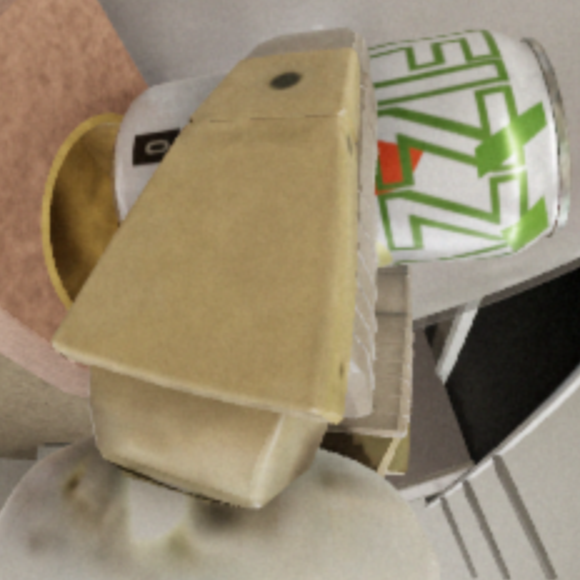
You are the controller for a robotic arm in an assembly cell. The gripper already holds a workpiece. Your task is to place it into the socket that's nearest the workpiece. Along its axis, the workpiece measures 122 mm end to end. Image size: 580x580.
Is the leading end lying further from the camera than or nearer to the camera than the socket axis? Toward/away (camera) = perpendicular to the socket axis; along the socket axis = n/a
Further
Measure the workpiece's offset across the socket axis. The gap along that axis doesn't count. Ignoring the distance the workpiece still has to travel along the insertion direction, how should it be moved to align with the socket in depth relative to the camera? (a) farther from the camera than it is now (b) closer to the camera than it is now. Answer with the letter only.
b
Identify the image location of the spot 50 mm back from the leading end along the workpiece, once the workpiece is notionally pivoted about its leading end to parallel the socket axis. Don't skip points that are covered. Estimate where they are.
(297, 173)
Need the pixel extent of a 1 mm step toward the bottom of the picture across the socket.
3.0
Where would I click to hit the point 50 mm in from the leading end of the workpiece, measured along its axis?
(297, 169)
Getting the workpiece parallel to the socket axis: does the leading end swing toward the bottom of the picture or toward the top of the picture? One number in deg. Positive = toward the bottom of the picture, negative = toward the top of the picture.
-1
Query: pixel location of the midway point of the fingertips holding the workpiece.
(352, 127)
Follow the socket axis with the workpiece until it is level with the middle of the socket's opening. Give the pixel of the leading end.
(130, 185)
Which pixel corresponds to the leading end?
(152, 184)
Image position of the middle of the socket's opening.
(122, 224)
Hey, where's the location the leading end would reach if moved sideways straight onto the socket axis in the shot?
(144, 224)
